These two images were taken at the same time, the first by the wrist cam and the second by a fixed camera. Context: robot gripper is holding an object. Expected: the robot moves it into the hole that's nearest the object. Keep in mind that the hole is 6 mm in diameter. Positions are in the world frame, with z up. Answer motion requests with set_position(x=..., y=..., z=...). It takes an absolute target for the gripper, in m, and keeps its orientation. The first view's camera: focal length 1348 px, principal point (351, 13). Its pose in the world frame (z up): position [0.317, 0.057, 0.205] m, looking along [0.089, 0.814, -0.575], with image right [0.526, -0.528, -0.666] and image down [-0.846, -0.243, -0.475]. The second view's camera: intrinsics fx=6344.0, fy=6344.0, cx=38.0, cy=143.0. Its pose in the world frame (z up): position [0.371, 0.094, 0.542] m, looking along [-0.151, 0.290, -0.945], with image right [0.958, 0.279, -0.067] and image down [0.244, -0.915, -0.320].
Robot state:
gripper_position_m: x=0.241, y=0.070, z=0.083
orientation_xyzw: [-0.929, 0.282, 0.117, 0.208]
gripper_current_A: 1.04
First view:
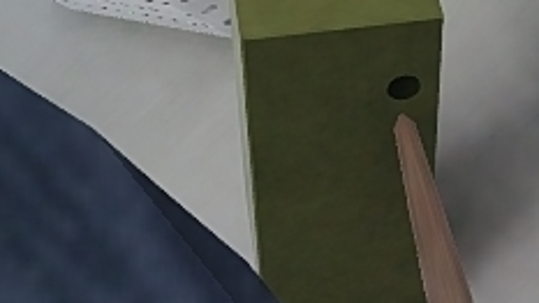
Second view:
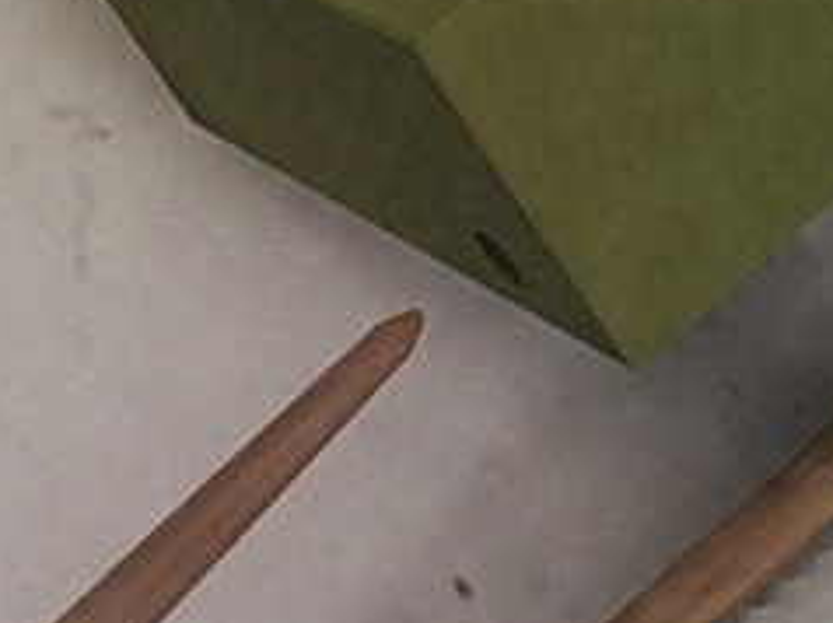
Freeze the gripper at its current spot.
set_position(x=0.241, y=0.070, z=0.083)

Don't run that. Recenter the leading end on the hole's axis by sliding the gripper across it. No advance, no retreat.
set_position(x=0.241, y=0.070, z=0.081)
